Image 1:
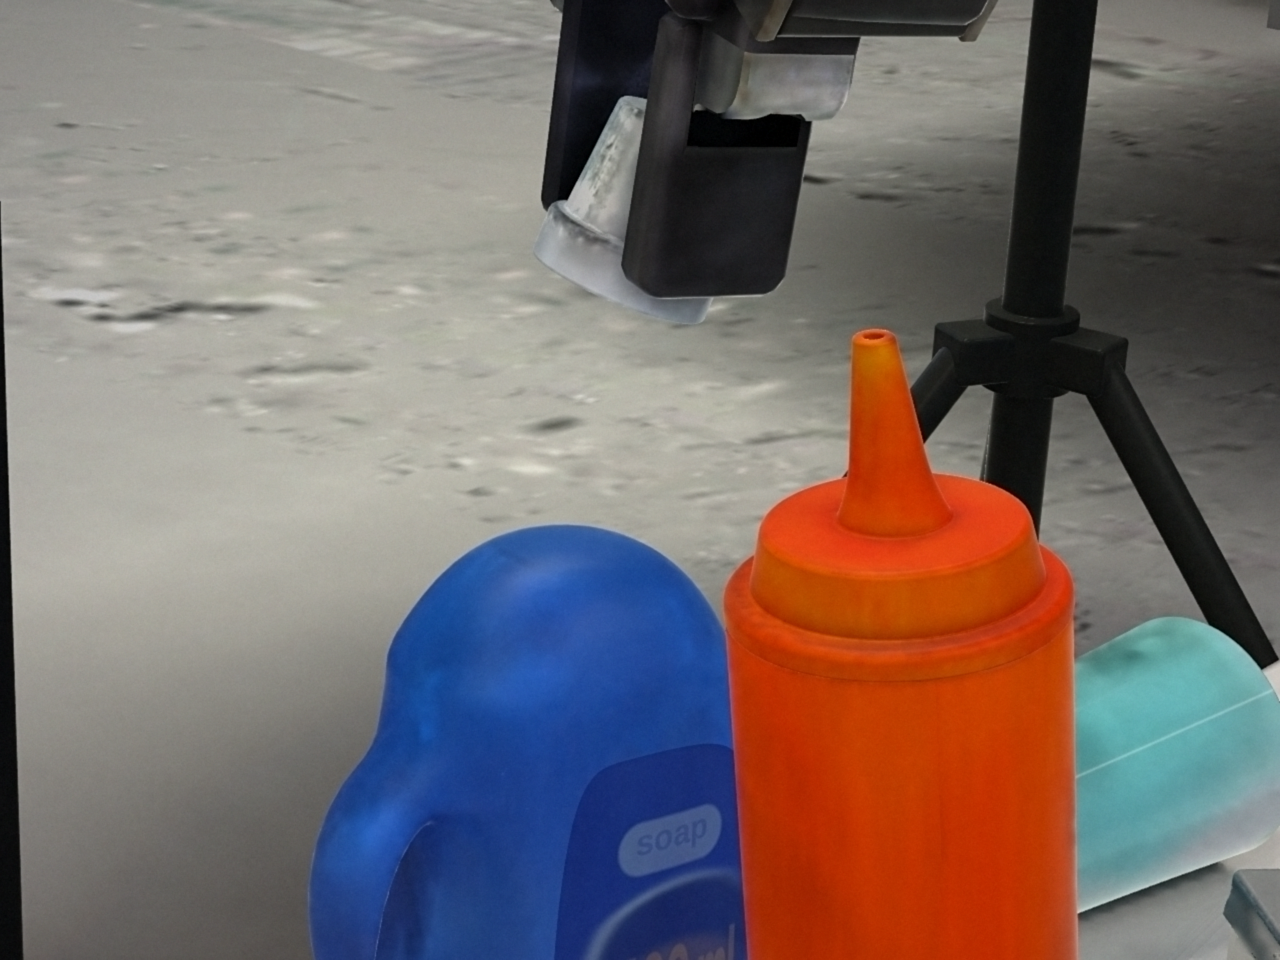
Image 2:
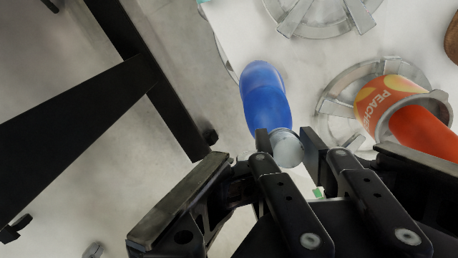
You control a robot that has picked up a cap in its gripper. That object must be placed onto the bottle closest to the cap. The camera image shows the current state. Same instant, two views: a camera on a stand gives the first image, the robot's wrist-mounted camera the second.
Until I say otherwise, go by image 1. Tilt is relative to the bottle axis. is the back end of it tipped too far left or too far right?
right
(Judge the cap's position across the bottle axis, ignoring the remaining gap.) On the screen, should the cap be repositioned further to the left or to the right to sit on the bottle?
It should be repositioned further to the left.
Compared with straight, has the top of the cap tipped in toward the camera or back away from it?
It has tipped 6.0 degrees back away from the camera.
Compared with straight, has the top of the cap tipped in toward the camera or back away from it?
It has tipped 6.0 degrees back away from the camera.
